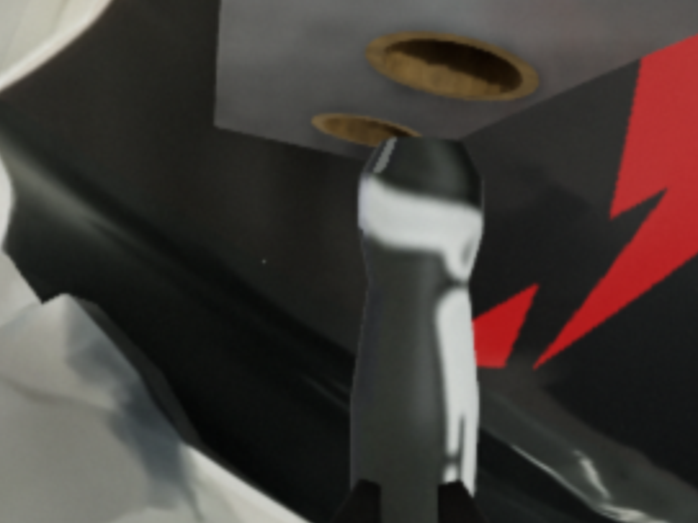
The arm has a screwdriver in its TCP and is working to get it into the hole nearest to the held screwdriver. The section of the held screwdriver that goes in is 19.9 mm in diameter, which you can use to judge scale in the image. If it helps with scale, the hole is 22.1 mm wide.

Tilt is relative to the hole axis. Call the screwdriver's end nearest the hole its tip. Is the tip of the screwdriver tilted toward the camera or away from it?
toward
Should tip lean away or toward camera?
away
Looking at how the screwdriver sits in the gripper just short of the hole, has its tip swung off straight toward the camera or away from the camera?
Its tip has swung 4.1° toward the camera.
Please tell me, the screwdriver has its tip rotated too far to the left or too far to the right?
Too far to the left.
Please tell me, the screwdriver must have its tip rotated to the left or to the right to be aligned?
To the right.
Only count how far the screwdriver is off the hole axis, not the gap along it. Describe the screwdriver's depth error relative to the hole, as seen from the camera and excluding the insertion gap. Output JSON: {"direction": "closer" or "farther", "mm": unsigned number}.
{"direction": "farther", "mm": 7.1}
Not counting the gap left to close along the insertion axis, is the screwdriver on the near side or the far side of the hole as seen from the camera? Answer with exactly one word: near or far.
far
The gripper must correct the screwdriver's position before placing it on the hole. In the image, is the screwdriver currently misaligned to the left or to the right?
To the left
